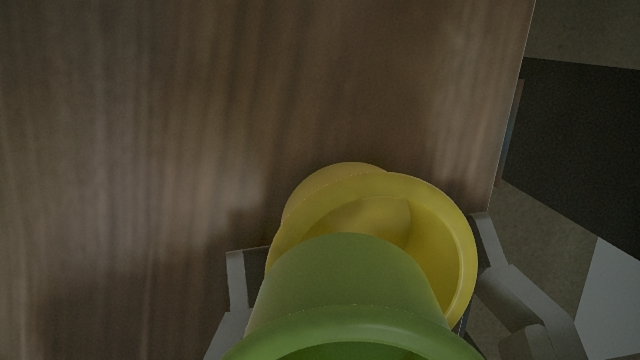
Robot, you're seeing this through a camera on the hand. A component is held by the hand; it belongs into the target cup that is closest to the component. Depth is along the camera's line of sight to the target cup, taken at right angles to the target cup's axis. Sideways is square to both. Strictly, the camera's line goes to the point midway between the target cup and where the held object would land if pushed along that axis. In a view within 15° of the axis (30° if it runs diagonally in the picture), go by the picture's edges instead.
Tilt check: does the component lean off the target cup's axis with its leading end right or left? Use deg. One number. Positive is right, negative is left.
10
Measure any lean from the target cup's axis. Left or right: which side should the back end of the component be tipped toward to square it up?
Right
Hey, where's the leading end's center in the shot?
(345,309)
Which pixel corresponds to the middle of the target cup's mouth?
(375,280)
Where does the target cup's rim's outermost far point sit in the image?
(404,348)
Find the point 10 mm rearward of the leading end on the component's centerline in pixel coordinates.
(346,338)
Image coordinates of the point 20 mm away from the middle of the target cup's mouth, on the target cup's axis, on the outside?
(398,325)
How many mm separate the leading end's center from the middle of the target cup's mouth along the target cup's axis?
11.8 mm
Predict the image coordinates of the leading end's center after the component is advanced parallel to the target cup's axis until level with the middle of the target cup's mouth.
(335,284)
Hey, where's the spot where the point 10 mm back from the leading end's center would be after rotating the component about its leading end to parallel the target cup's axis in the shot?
(354,335)
